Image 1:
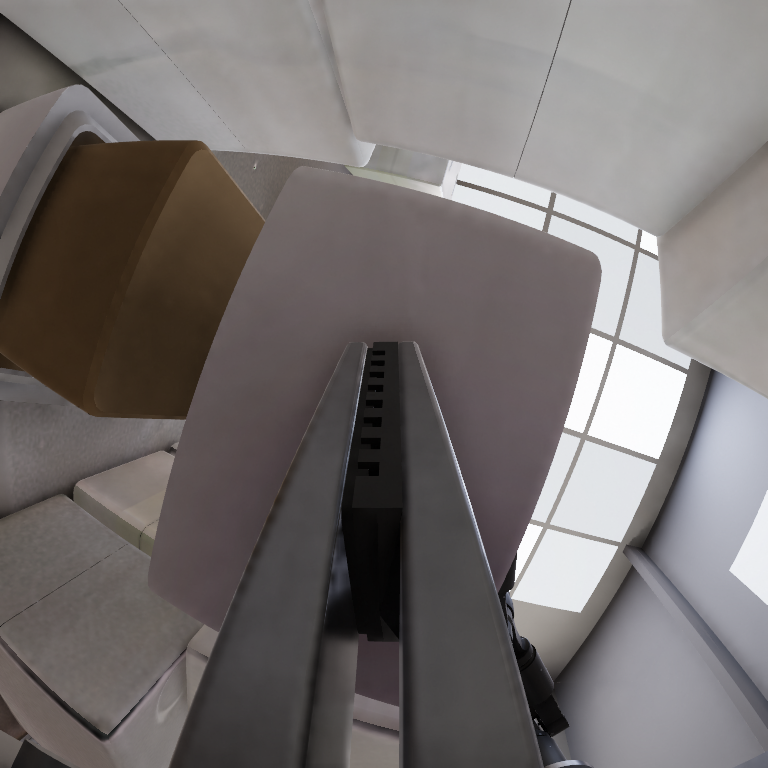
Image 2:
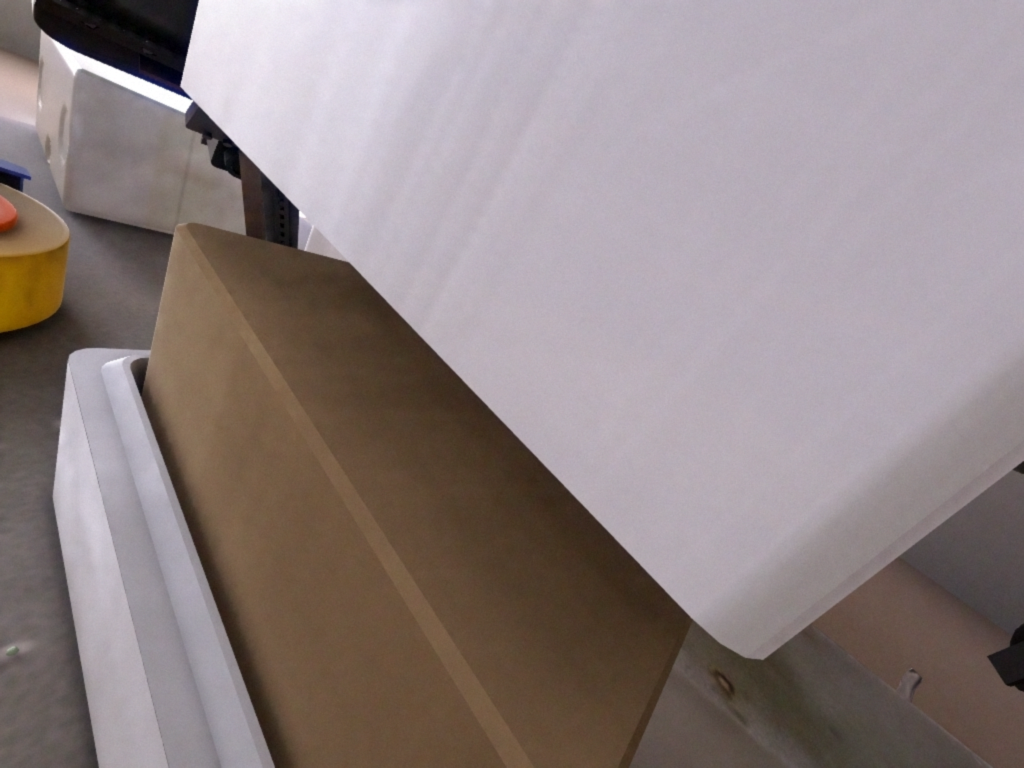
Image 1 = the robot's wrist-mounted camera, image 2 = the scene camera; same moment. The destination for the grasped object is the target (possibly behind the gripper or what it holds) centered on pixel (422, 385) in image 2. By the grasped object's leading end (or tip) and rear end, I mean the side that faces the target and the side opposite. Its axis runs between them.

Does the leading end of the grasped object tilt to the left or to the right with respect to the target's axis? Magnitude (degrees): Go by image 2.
Left, 1°

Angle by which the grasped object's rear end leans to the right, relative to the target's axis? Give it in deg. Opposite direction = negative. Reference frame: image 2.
1

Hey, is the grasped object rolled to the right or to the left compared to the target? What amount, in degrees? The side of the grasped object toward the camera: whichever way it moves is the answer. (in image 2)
0°

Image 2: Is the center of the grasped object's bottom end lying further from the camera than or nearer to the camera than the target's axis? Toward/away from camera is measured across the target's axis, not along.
Further

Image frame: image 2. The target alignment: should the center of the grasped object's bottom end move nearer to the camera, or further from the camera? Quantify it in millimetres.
Nearer, 30 mm

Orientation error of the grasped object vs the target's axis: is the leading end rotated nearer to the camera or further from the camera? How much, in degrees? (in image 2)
Nearer, 1°
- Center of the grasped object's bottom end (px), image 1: x=322, y=405
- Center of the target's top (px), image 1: x=264, y=337
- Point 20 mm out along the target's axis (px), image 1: x=303, y=349
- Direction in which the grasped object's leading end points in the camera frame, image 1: [-0.93, -0.34, 0.12]
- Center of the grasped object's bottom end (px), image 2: x=474, y=275
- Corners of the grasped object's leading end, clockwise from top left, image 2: x=174, y=80, x=427, y=207, x=784, y=477, x=766, y=695
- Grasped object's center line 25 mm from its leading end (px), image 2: x=511, y=207
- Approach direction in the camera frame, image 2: [-0.49, 0.79, 0.36]
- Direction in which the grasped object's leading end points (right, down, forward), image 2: [-0.51, 0.79, 0.34]
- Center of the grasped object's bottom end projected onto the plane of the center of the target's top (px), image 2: x=435, y=351
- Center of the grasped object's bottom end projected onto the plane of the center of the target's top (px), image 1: x=266, y=384
